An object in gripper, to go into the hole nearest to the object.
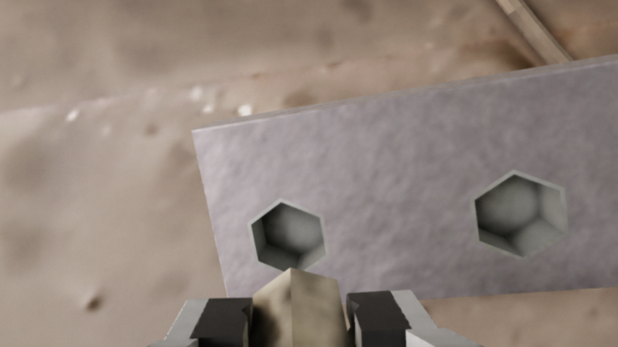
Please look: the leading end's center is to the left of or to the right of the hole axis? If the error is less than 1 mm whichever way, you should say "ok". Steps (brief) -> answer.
Leading end at (299, 305), hole at (288, 239)
Gap along the axis ≈ 36.5 mm
Pushed straight in, it lands at (312, 236)
Its miss has a component of 22.8 px to the right
Scale that way ≈ 2.84 px/mm
Offset = 22.8 / 2.84 = 8.0 mm
So: right
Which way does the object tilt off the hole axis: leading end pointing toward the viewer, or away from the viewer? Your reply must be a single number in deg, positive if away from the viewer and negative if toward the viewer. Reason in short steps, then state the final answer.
Leading end at (299, 305)
10 mm back along its center line: (301, 343)
If it were straight, that would be at (293, 336)
The difference has a component of 5.2 px away from the viewer
At about 3.99 px/mm, that's 5.2 / 3.99 = 1.3 mm
Its tail end leans asin(1.3 / 10) = 7° that way, so its leading end points toward the viewer
So: -7
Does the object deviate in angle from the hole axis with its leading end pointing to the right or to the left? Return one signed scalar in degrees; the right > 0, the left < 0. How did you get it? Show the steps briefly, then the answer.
Leading end at (299, 305)
10 mm back along its center line: (301, 343)
If it were straight, that would be at (293, 336)
The difference has a component of 9.5 px to the right
At about 4.61 px/mm, that's 9.5 / 4.61 = 2.1 mm
Its tail end leans asin(2.1 / 10) = 12° that way, so its leading end points to the left
So: -12
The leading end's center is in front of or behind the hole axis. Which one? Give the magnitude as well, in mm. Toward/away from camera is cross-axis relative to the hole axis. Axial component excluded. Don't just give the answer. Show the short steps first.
Leading end at (299, 305), hole at (288, 239)
Gap along the axis ≈ 36.5 mm
Pushed straight in, it lands at (312, 236)
Its miss has a component of 10.2 px toward the viewer
Scale that way ≈ 2.62 px/mm
Offset = 10.2 / 2.62 = 3.9 mm
So: in front, 3.9 mm
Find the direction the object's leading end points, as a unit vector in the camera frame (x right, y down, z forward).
[-0.03, -0.31, 0.95]
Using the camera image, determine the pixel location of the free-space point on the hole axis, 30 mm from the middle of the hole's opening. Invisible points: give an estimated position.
(270, 293)
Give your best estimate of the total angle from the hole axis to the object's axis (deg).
14 degrees
